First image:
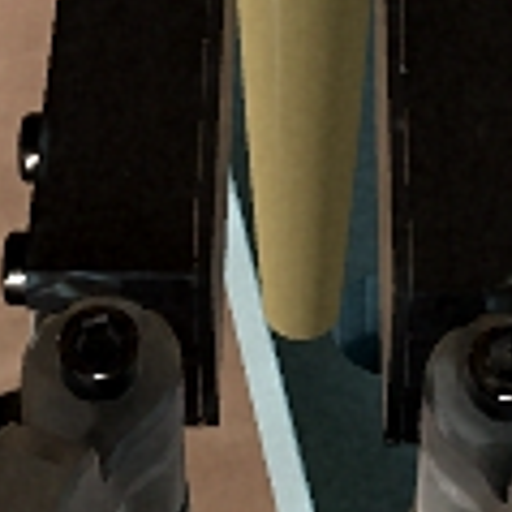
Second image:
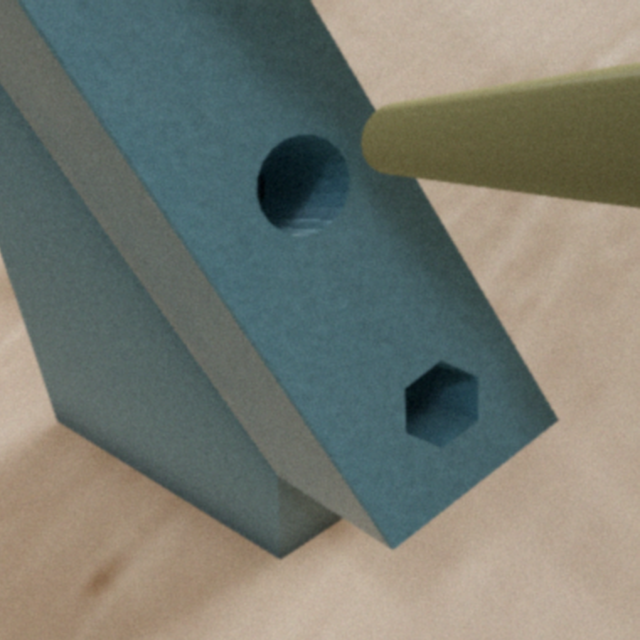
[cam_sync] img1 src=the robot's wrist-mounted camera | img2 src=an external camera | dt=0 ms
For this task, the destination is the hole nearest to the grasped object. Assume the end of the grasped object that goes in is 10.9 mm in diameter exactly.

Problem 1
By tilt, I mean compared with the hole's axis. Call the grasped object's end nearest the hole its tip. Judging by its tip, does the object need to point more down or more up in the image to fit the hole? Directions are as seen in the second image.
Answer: down
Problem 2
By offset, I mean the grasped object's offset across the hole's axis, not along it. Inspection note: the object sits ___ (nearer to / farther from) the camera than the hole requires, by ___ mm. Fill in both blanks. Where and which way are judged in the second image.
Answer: Farther from, 8.7 mm
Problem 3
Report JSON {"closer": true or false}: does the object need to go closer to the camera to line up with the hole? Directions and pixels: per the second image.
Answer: {"closer": true}
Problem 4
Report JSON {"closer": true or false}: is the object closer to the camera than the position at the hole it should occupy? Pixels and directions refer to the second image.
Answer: {"closer": false}
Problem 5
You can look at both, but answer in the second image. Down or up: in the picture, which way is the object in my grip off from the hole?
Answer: up
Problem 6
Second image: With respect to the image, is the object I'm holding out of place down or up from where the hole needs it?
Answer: up
